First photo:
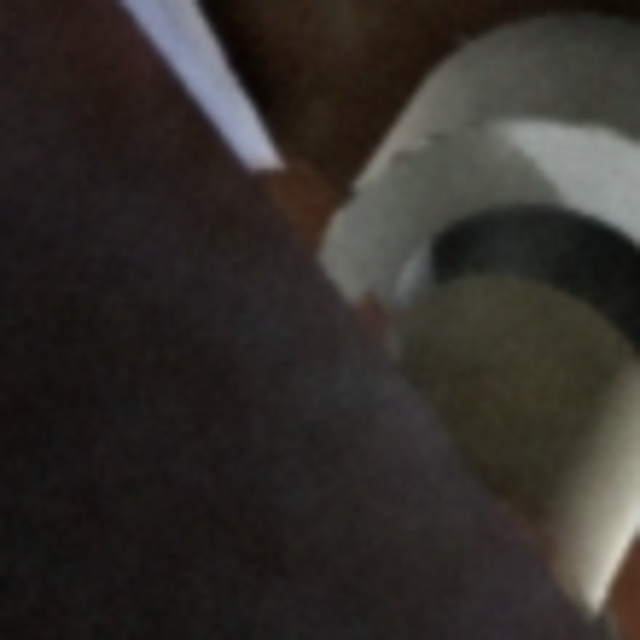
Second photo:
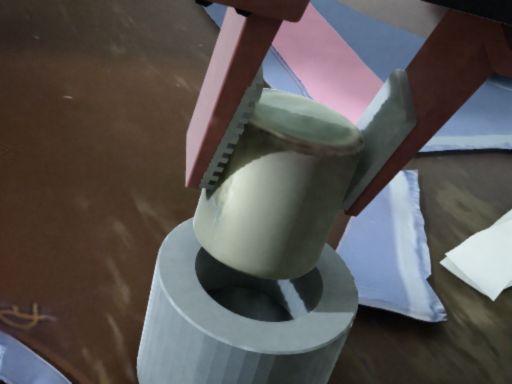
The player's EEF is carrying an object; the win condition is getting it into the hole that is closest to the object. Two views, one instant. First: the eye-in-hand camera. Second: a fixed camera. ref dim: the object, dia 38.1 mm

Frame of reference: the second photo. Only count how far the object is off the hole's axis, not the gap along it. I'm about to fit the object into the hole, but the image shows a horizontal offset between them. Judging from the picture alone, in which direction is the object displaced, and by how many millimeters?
Left, 4.0 mm.
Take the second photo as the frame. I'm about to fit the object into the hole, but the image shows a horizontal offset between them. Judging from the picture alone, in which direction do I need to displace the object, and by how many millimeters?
Right, 4.0 mm.
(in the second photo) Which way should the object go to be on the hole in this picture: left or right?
right
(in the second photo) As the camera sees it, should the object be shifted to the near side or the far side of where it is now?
the near side
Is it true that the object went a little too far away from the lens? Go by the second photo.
Yes
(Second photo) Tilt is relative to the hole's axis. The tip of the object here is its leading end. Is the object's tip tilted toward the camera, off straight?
Yes.
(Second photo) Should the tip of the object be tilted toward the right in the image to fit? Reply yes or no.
yes
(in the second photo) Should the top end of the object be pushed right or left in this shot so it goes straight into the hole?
Left.
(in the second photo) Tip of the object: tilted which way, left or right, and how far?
3° to the left
